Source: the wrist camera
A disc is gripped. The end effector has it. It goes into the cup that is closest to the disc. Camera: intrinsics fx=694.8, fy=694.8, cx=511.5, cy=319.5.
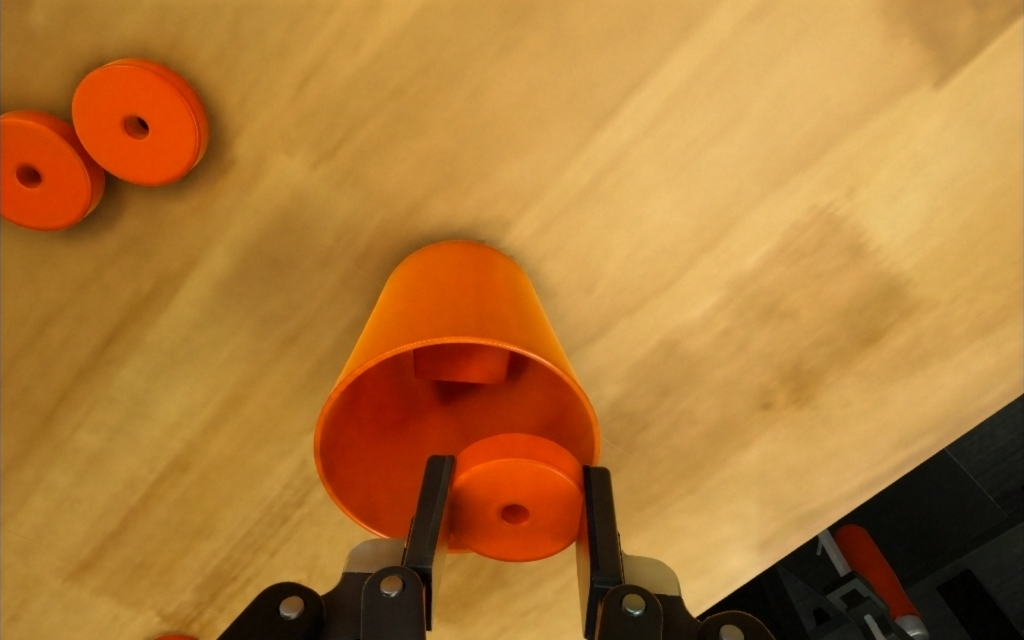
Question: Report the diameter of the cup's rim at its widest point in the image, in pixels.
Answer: 274 px

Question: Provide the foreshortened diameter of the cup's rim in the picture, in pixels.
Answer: 205 px

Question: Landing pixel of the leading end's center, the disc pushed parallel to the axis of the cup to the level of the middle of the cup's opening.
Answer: [513, 454]

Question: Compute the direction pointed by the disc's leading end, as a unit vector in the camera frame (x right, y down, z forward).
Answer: [0.03, -0.53, 0.85]

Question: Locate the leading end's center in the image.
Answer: [516, 485]

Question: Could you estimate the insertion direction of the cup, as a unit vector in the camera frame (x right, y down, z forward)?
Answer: [-0.07, -0.52, 0.85]

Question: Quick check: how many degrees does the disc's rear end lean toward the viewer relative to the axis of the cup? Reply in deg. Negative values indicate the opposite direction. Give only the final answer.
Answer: 0

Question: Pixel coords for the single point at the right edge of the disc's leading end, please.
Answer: [587, 486]

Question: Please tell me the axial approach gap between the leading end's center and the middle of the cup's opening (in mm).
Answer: 11.8 mm

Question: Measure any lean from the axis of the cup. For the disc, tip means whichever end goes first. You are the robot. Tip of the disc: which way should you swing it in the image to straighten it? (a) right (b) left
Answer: b

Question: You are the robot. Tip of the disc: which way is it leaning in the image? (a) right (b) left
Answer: a

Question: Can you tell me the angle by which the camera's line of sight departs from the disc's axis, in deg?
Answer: 45 deg

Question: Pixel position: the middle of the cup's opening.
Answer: [459, 457]

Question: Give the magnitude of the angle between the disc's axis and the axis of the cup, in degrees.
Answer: 6 deg
